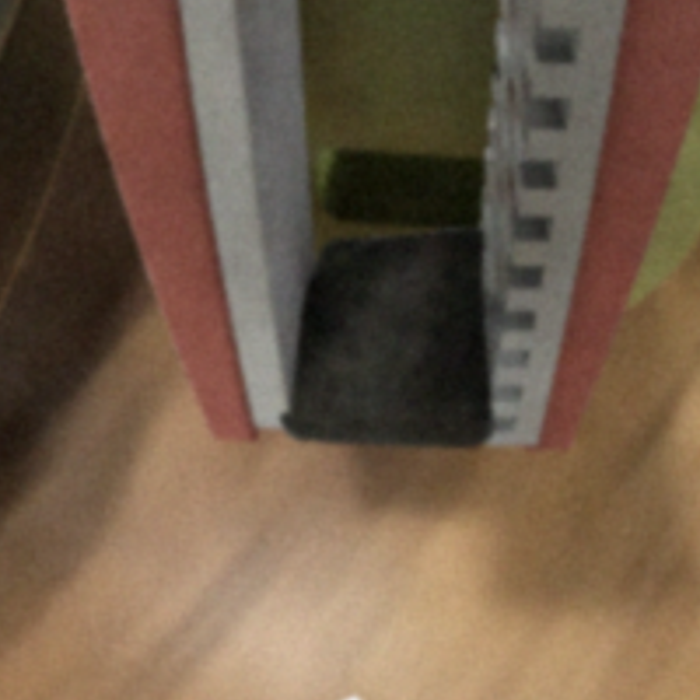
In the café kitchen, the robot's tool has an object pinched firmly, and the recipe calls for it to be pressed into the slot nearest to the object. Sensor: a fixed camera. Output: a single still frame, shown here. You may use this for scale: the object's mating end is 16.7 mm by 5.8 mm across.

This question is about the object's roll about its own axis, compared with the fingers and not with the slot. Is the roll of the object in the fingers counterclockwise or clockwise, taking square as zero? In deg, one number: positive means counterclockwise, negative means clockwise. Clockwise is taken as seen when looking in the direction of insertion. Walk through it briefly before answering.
Across its leading end, its midline runs from [325, 244] to [491, 240]
Square in the fingers, that would run from [323, 235] to [491, 249]
So it's rolled about 9° counterclockwise
So: +9

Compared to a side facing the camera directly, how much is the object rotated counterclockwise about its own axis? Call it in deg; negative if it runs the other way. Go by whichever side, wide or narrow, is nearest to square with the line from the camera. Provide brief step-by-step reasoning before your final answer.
Across its leading end, its midline runs from [325, 244] to [491, 240]
Square to the camera, that would run from [323, 229] to [490, 255]
So it's rolled about 14° counterclockwise
So: +14

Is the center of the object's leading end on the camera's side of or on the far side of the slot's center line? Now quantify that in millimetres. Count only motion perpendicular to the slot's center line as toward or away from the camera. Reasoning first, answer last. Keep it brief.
Leading end at [407, 242], slot at [421, 193]
Gap along the axis ≈ 8.2 mm
Pushed straight in, it lands at [416, 181]
Its miss has a component of 11.1 px towards the camera
Scale that way ≈ 6.97 px/mm
Offset = 11.1 / 6.97 = 1.6 mm
So: camera's side, 1.6 mm

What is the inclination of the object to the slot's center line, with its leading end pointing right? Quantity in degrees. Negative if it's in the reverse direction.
0

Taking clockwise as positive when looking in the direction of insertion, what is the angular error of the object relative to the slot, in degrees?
-8°

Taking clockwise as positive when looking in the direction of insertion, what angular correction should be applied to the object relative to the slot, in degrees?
8°

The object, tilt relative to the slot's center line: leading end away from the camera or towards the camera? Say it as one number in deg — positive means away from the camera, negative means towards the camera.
+6

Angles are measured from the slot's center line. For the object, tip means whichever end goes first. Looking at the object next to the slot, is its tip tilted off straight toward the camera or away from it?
Its tip is tilted off away from the camera.

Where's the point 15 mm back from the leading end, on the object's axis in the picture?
[387, 371]

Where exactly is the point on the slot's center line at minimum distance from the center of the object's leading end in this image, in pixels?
[412, 254]

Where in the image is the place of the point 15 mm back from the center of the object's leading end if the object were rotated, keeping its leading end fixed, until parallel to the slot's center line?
[385, 380]

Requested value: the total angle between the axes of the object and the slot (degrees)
6 degrees
